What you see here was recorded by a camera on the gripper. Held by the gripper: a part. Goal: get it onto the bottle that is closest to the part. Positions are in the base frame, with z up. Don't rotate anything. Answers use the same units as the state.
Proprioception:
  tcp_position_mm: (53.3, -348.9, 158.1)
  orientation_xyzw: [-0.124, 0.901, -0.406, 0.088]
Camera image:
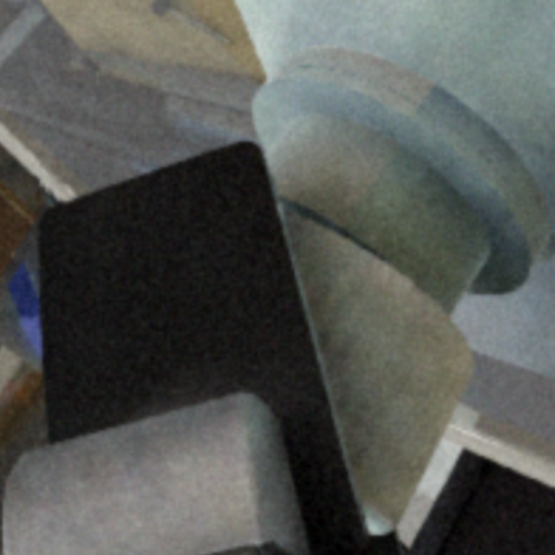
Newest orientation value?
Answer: [-0.124, 0.901, -0.406, 0.088]
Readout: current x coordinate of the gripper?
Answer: 53.3 mm
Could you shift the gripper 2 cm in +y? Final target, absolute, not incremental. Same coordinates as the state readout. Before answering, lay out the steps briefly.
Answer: Now at (53.3, -348.9, 158.1)
Move by (0.0, 20.0, 0.0)
x: 53.3 + 0.0 = 53.3
y: -348.9 + 20.0 = -328.9
z: 158.1 + 0.0 = 158.1
=> (53.3, -328.9, 158.1)
